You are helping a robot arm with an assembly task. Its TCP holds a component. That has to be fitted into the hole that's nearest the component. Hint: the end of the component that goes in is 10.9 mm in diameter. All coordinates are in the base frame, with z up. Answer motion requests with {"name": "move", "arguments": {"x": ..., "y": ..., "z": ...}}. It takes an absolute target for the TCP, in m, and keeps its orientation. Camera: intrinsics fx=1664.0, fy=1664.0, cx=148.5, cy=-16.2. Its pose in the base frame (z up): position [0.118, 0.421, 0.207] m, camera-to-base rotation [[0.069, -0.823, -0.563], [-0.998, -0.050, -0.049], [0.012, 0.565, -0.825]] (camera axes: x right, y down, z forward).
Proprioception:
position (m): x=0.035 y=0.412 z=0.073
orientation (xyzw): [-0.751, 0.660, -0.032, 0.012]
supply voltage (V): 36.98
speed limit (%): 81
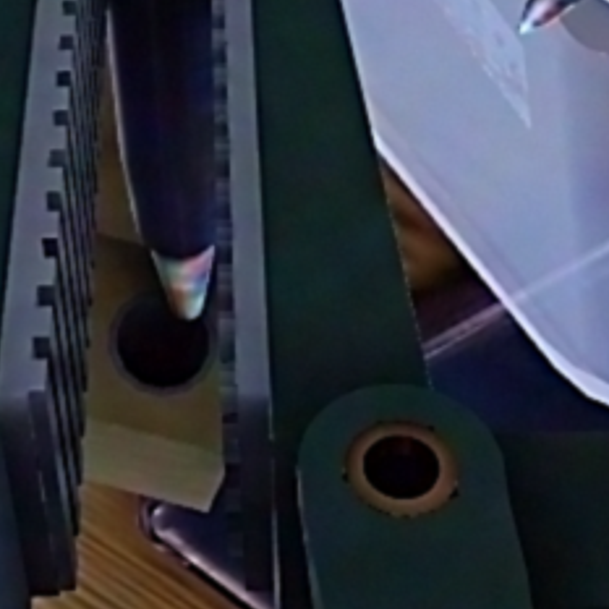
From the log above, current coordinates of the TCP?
x=0.035 y=0.412 z=0.073
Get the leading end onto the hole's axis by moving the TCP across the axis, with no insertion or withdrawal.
{"name": "move", "arguments": {"x": 0.034, "y": 0.415, "z": 0.076}}
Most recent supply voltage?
36.98 V
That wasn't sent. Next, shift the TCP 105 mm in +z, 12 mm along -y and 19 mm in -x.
{"name": "move", "arguments": {"x": 0.016, "y": 0.400, "z": 0.178}}
